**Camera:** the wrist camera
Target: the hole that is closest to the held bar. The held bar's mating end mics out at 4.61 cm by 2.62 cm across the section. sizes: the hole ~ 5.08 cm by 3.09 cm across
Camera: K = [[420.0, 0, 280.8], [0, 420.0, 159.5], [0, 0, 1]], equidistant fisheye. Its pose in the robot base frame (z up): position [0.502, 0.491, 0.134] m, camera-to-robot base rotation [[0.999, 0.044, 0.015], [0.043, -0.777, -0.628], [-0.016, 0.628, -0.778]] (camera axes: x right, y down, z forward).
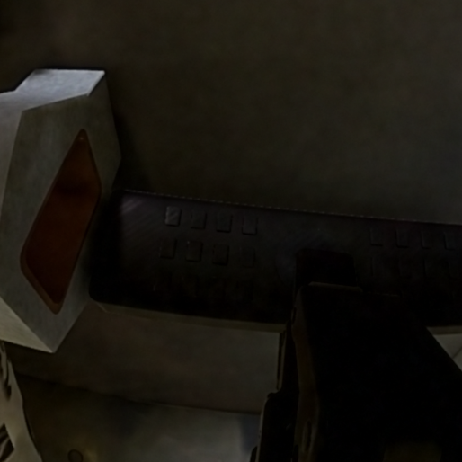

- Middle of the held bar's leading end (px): (104, 250)
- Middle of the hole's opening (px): (67, 219)
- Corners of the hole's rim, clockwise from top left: (82, 131), (100, 192), (58, 309), (21, 258)
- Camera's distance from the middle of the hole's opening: 14.3 cm
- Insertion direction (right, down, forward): [-1.00, -0.08, -0.05]
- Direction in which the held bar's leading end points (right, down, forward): [-0.99, -0.12, -0.11]
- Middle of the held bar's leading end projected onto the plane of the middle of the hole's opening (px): (99, 249)
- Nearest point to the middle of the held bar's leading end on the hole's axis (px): (73, 220)

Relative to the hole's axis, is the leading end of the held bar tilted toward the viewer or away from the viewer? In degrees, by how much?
Toward, 3.8°

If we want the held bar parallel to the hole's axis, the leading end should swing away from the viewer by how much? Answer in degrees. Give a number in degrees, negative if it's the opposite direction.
3.8

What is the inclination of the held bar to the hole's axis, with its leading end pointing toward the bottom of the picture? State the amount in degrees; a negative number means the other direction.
-1.2

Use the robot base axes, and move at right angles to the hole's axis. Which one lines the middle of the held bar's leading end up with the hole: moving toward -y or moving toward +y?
+y

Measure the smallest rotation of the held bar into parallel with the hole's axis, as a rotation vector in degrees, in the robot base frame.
[0, -1, 4]

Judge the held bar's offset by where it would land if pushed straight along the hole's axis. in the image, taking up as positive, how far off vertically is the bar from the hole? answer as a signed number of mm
-9 mm

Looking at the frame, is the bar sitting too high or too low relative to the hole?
Too low

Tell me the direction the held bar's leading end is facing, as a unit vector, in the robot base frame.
[-0.99, 0.11, 0.02]

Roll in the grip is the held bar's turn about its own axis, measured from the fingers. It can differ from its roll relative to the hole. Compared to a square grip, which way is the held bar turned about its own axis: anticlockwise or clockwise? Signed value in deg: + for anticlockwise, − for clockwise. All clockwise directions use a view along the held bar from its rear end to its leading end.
28.8

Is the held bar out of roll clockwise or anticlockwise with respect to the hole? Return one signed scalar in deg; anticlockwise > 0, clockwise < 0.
12.2

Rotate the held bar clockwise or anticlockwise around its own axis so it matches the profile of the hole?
Clockwise

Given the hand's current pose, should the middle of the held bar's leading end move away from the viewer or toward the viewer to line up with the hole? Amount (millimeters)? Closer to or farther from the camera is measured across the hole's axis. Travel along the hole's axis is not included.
Toward, 33 mm

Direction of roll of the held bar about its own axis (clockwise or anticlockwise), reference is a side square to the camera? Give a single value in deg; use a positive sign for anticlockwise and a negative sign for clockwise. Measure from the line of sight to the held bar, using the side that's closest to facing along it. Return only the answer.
-18.6
